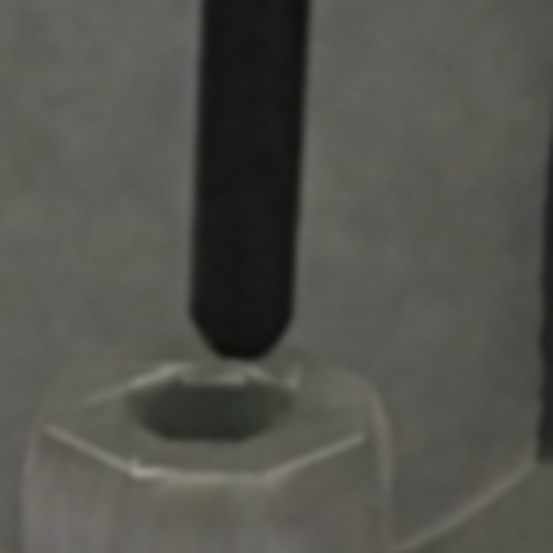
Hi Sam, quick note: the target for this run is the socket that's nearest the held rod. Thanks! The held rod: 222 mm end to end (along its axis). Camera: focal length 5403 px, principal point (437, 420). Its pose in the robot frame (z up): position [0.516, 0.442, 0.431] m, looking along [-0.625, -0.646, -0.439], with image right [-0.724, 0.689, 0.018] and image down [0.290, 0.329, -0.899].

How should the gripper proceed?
Tilt the held rod's back end 2° to the left, pivoting on its bottom. Shift the held rod 2.1 mm to the left and 1.6 mm toward the viewer. Then push it straight in.

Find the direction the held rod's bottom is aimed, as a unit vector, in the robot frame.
[0.04, -0.02, -1.00]

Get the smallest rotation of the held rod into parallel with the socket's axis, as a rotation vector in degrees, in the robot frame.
[1, 2, 0]

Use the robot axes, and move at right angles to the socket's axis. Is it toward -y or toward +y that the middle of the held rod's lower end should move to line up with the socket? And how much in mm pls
0.2 mm -y

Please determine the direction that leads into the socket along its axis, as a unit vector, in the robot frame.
[0.00, 0.00, -1.00]

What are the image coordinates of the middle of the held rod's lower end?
(240, 351)

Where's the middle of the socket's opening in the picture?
(208, 403)

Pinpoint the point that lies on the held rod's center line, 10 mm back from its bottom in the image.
(247, 212)

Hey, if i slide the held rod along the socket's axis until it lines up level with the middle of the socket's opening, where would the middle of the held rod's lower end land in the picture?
(240, 392)

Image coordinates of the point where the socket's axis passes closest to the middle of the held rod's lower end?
(208, 361)

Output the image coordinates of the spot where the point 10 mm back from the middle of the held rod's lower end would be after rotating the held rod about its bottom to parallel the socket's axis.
(241, 213)
